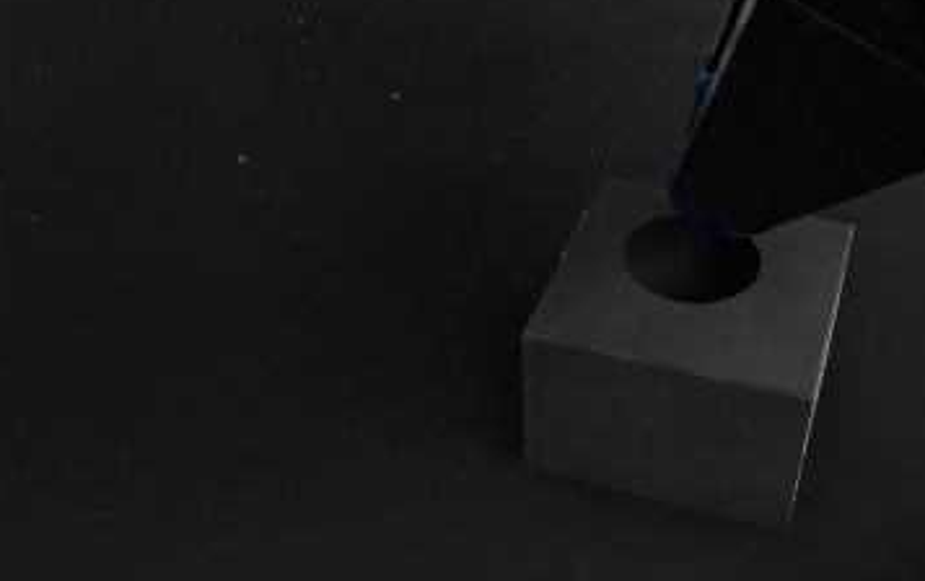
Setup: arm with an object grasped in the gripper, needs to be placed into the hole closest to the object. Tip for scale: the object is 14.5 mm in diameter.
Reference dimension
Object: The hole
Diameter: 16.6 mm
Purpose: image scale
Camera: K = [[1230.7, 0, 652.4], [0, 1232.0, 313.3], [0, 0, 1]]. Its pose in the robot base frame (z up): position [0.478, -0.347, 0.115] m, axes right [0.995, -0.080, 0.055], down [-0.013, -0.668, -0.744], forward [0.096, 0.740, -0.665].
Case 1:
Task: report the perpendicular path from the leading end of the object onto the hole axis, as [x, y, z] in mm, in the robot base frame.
[-4.4, -6.3, 0.0]
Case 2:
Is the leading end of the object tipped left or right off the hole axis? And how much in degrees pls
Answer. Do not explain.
Left, 8 degrees
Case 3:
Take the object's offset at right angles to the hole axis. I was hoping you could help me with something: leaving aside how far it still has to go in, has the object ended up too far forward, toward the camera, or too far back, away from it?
back
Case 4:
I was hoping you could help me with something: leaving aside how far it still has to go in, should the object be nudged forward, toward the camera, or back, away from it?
forward
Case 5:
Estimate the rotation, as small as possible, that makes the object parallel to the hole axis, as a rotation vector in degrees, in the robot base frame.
[-3, -7, 0]
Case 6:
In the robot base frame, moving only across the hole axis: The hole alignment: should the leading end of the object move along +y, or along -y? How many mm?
-y, 6.3 mm
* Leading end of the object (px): [725, 200]
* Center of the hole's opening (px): [692, 257]
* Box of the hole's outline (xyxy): [622, 214, 761, 302]
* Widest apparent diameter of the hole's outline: 140 px
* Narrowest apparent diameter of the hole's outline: 88 px
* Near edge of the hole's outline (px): [686, 302]
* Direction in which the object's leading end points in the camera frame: [-0.18, 0.71, 0.68]
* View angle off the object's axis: 53 degrees
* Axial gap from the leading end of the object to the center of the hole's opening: 3.6 mm
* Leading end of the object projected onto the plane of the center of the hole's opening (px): [722, 224]
